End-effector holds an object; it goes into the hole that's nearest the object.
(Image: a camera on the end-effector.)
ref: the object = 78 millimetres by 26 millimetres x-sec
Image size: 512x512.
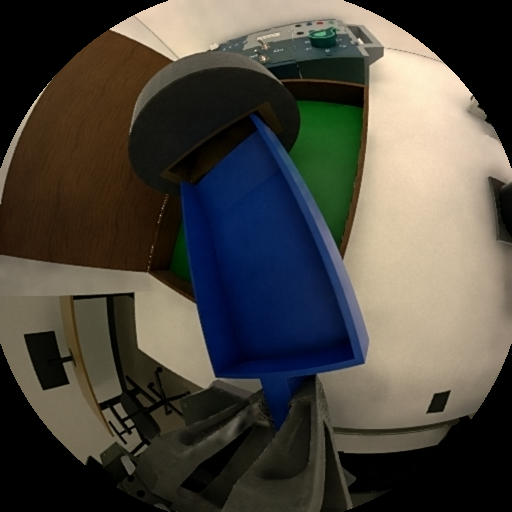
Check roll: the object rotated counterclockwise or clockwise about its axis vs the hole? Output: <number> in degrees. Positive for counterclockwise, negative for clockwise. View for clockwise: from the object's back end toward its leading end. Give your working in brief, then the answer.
Across its leading end, its midline runs from (193, 188) to (264, 123)
Matched to the hole, that would run from (186, 184) to (270, 130)
So it's rolled about 11° counterclockwise
So: 11
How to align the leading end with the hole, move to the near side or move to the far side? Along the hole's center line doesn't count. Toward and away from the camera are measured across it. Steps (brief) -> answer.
Leading end at (224, 157), hole at (218, 149)
Gap along the axis ≈ 7.2 mm
Pushed straight in, it lands at (222, 151)
Its miss has a component of 3.0 px to the far side
Scale that way ≈ 0.87 px/mm
Offset = 3.0 / 0.87 = 3.4 mm
So: near side
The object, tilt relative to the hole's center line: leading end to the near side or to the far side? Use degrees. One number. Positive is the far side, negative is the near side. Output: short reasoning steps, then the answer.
If it were straight, the object would be seen about 48° from end-on
It's seen about 39° from end-on
Its back end leans 48 - 39 = 9° to the near side, so its leading end points to the far side
So: 9
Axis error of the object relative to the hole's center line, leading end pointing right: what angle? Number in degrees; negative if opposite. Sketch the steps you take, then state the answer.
Leading end at (224, 157)
50 mm back along its center line: (239, 208)
If it were straight, that would be at (243, 214)
The difference has a component of 2.2 px left
At about 1.64 px/mm, that's 2.2 / 1.64 = 1.3 mm
Its back end leans asin(1.3 / 50) = 1° that way, so its leading end points right
So: 1
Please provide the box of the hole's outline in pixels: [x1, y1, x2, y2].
[168, 109, 272, 182]
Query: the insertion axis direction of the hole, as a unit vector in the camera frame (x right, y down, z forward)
[-0.31, -0.93, 0.17]
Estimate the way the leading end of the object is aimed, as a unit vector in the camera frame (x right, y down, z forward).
[-0.27, -0.90, 0.33]
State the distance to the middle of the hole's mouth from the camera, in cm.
14.8 cm
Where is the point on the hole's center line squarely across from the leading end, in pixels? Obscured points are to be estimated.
(220, 155)
